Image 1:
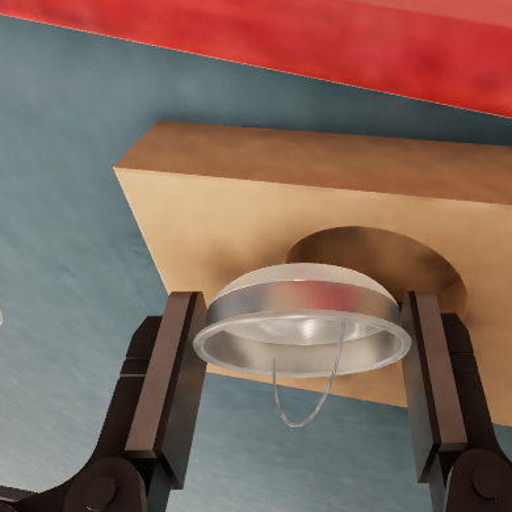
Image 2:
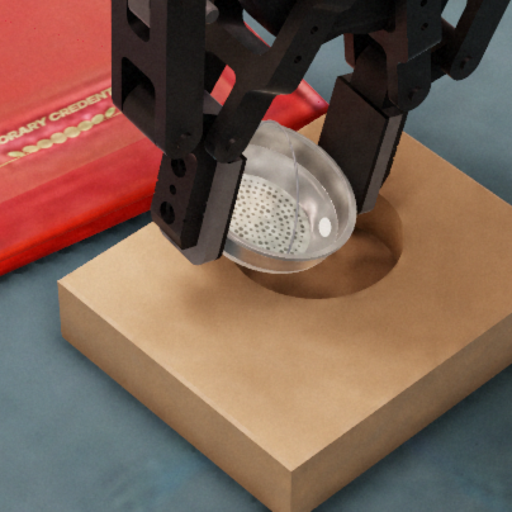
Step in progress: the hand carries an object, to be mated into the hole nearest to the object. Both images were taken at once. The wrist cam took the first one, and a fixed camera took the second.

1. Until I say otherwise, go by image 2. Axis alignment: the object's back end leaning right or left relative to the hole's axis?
right

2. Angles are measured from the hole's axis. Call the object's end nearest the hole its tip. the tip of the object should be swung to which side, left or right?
right

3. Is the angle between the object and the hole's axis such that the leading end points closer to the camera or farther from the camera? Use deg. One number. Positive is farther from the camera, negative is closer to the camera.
+4

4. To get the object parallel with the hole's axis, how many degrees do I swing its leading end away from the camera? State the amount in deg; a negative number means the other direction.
-4

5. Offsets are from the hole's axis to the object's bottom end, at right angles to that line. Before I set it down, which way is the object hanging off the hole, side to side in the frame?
Left

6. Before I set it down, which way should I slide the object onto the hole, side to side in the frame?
Right

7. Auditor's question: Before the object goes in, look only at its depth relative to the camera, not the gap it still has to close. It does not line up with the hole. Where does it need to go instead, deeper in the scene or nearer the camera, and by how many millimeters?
Deeper in the scene, 3.8 mm

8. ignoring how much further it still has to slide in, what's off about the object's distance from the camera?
it's too close
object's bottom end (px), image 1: [305, 291]
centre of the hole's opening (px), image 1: [371, 295]
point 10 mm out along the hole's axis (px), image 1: [364, 325]
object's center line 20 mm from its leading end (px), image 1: [303, 373]
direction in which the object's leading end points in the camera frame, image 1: [-0.03, -0.83, 0.56]
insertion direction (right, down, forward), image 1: [0.21, -0.62, 0.76]
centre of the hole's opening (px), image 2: [315, 234]
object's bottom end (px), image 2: [254, 220]
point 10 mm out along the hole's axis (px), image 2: [315, 210]
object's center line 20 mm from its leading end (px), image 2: [279, 176]
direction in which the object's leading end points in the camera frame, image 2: [-0.38, 0.61, 0.69]
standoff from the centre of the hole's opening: 9.1 mm
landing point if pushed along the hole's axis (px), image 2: [254, 243]
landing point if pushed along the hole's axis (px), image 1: [314, 265]
